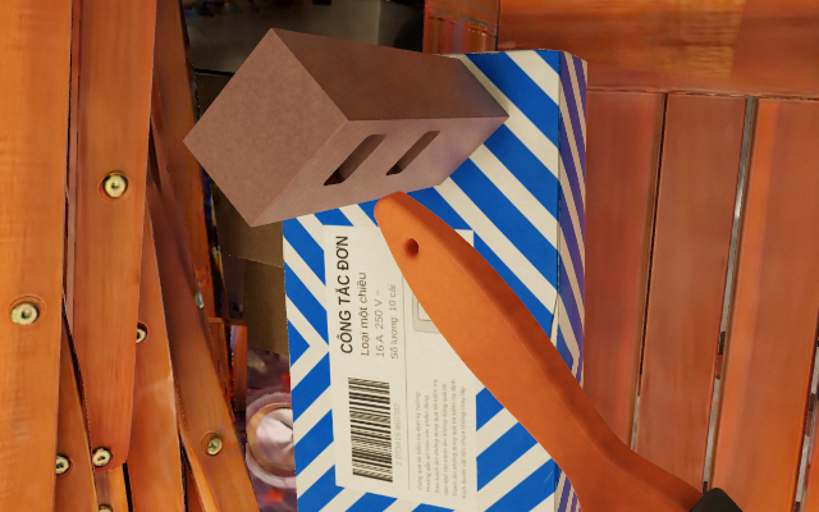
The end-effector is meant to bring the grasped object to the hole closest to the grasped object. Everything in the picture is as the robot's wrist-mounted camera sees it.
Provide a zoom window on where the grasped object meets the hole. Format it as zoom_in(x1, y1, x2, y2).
zoom_in(260, 120, 550, 410)
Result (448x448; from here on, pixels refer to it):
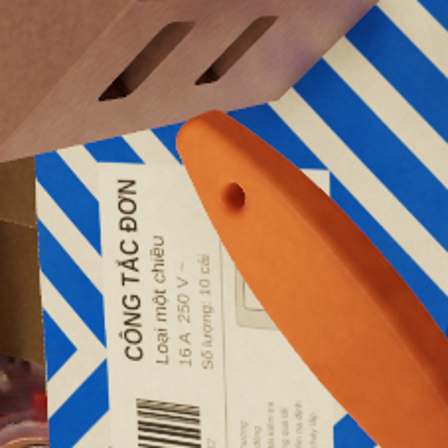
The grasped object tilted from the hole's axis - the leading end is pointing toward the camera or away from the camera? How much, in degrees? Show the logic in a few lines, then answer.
If it were straight, the grasped object would be seen about 77° from end-on
It's seen about 77° from end-on
Its back end leans 77 - 77 = 0°
Answer: 0°
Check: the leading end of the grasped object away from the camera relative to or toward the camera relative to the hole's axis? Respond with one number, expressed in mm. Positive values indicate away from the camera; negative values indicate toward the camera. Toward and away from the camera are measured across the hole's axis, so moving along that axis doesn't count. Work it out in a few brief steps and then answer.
Leading end at (191, 120), hole at (147, 61)
Gap along the axis ≈ 13.6 mm
Pushed straight in, it lands at (142, 61)
Its miss has a component of 2.7 px toward the camera
Scale that way ≈ 1.65 px/mm
Offset = 2.7 / 1.65 = 1.6 mm
Answer: -1.6
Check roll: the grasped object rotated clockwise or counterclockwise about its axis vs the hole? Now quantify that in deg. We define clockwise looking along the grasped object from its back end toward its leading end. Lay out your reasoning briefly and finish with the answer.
Across its leading end, its midline runs from (180, 133) to (202, 107)
Matched to the hole, that would run from (177, 134) to (206, 105)
So it's rolled about 17° counterclockwise
Answer: counterclockwise, 17°
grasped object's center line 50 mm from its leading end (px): (375, 350)
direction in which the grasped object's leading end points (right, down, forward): [-0.62, -0.77, 0.16]
